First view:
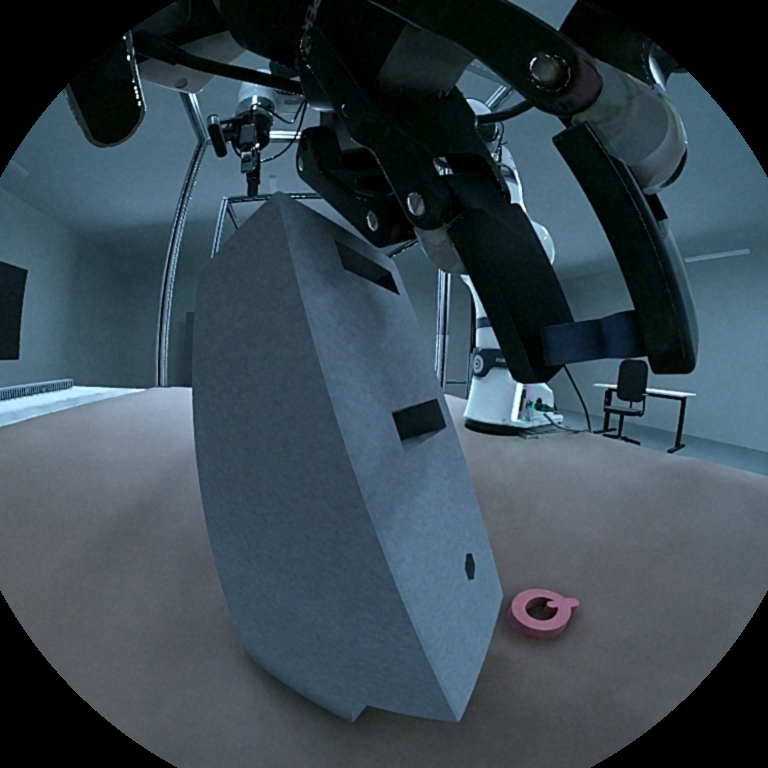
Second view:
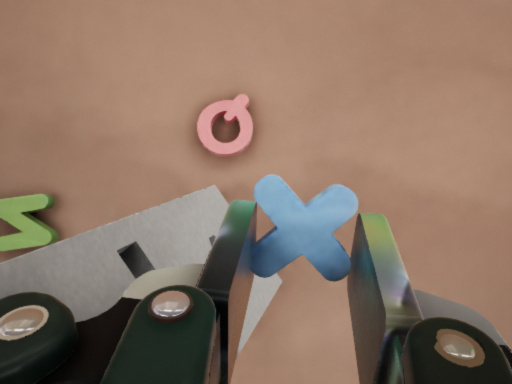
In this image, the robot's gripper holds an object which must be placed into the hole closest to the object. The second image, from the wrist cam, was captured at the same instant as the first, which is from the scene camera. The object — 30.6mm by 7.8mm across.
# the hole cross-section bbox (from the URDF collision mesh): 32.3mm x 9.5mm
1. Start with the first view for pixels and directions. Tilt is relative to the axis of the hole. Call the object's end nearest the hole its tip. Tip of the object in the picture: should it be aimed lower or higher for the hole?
lower
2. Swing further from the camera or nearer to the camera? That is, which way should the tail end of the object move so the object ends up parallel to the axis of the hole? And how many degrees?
nearer, 6 degrees
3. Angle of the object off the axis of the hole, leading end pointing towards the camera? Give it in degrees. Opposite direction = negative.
6
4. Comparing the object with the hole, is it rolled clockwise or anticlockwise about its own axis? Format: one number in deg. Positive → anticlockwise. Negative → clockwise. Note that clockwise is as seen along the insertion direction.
4
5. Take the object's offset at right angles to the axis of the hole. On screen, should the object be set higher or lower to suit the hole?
lower
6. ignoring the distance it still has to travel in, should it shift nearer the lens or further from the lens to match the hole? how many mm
further from the lens, 8.9 mm
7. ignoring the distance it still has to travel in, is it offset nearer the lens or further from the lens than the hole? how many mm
nearer the lens, 8.9 mm
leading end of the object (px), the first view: [542, 347]
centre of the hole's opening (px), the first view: [424, 420]
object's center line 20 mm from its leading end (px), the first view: [627, 335]
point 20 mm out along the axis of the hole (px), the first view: [496, 396]
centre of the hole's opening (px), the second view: [156, 289]
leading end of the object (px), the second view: [253, 267]
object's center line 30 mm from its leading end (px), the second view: [345, 188]
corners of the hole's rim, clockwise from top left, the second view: [116, 250], [136, 241], [194, 326], [179, 343]
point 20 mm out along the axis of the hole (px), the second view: [204, 257]
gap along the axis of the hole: 34.2 mm
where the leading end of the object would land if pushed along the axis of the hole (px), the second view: [161, 325]
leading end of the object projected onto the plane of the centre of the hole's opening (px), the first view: [402, 399]
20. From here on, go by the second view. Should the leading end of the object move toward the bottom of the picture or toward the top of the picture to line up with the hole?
up
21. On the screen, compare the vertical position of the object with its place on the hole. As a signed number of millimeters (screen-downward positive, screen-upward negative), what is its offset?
+9.4 mm
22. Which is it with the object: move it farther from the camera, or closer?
Move it farther from the camera, 6.0 mm.
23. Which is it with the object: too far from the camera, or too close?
Too close to the camera, 6.0 mm.
